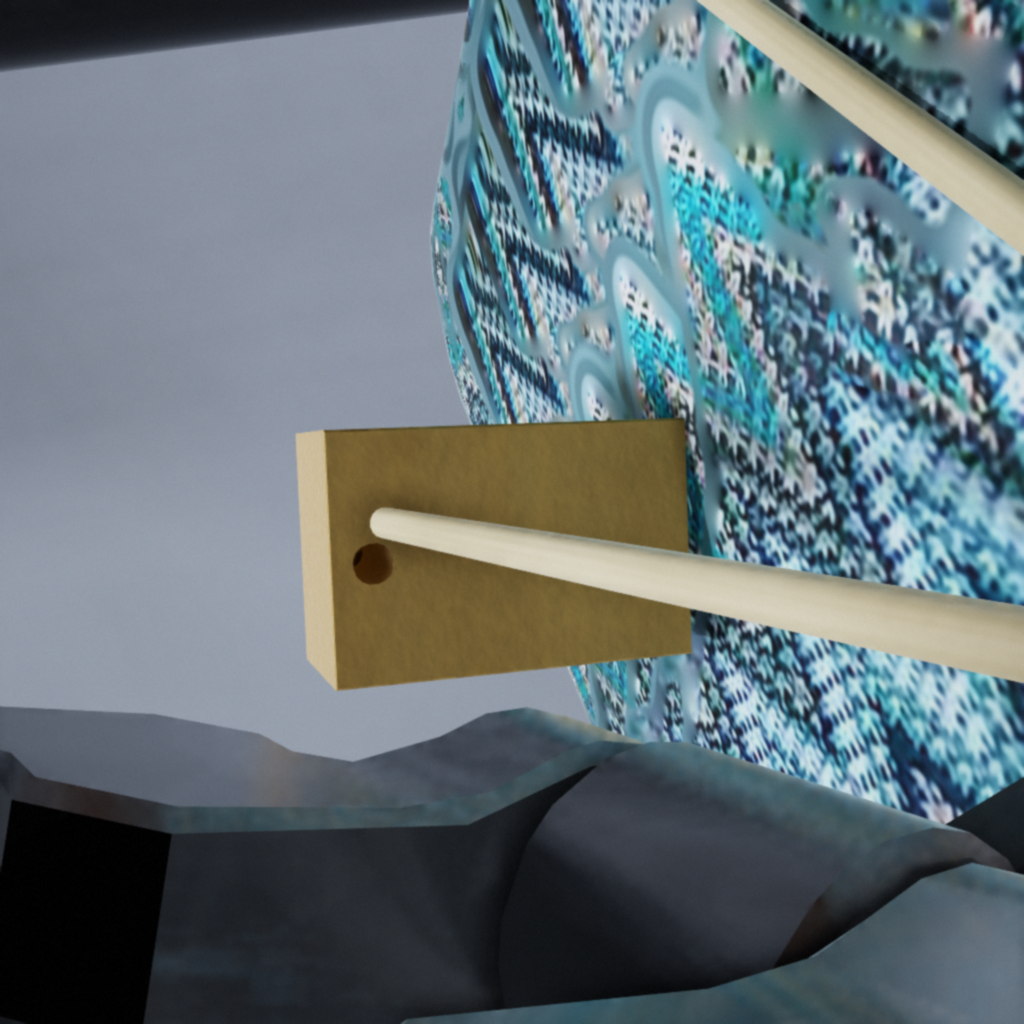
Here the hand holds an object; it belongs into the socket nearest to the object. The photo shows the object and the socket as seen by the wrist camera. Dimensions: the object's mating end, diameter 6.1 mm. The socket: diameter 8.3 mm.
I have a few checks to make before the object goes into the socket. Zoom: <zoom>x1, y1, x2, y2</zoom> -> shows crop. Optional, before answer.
<zoom>310, 410, 500, 600</zoom>
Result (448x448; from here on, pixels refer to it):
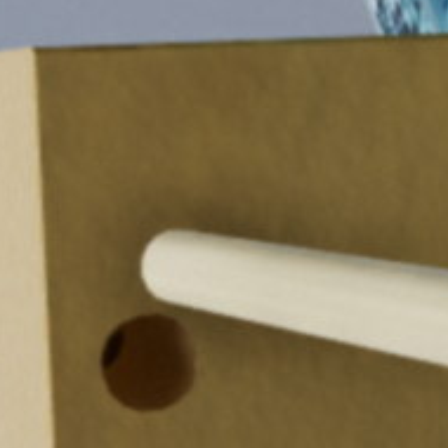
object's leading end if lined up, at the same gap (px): (173, 373)
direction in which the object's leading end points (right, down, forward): [-0.50, -0.07, 0.86]
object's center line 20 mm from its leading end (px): (275, 285)
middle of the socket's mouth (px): (149, 363)
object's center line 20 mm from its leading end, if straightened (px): (226, 279)

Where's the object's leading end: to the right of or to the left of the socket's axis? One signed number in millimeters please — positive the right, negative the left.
-0.3

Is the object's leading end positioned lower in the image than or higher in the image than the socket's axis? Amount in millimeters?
9.0 mm higher
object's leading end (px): (170, 265)
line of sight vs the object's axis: 24°
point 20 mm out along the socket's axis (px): (201, 385)

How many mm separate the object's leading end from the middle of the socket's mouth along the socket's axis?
Can't tell exactly from nearly end-on: roughly 3 to 27 mm. A look from the side would settle it.

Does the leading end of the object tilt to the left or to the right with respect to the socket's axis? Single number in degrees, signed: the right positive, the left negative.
-11

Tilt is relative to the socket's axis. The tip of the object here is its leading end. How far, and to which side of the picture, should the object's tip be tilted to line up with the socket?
11° to the right
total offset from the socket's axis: 9.0 mm
